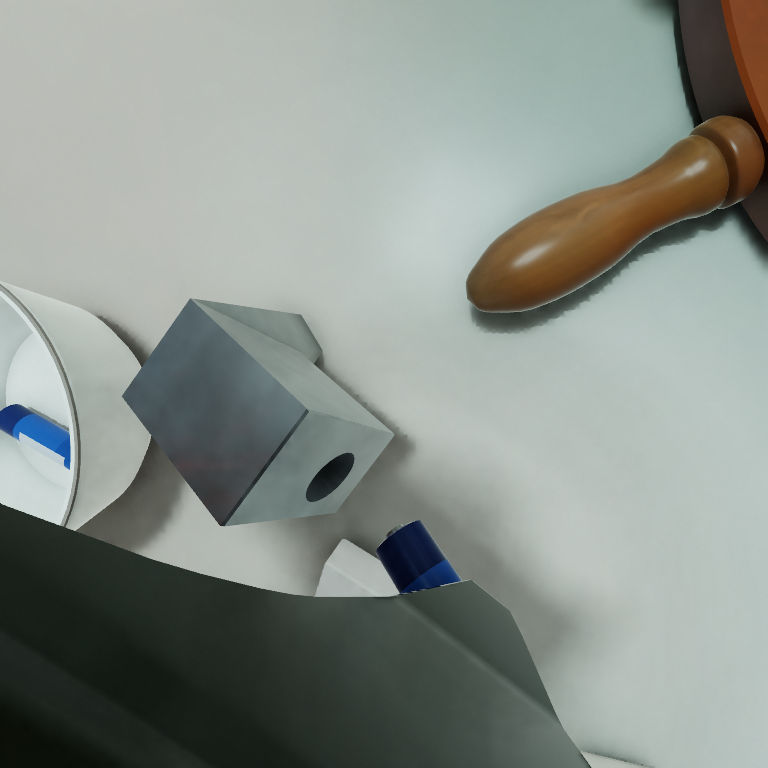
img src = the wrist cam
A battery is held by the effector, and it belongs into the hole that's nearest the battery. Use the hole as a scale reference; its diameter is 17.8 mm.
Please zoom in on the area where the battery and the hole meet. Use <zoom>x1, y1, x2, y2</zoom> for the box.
<zoom>280, 400, 480, 600</zoom>
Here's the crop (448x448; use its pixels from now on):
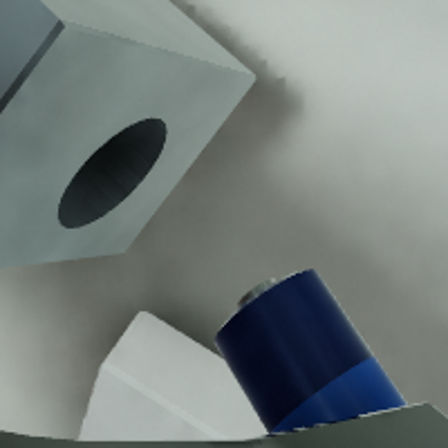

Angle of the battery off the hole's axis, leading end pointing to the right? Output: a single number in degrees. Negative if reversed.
12

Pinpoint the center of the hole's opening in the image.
(114, 173)

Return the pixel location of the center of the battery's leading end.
(256, 291)

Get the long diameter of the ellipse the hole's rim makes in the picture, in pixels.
146

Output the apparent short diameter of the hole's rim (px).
55

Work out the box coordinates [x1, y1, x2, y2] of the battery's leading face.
[213, 260, 298, 323]

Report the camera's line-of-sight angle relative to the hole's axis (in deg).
67

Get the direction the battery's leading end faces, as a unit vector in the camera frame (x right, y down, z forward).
[-0.54, -0.70, 0.47]

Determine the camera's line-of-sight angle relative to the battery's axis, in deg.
78

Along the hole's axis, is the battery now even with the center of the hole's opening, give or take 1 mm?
No

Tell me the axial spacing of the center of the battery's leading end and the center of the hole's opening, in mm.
23.1

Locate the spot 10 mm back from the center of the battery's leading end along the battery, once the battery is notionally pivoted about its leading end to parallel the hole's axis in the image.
(320, 355)

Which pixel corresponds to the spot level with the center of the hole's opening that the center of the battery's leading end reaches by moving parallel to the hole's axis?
(126, 161)

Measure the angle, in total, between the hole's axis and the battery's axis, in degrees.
12
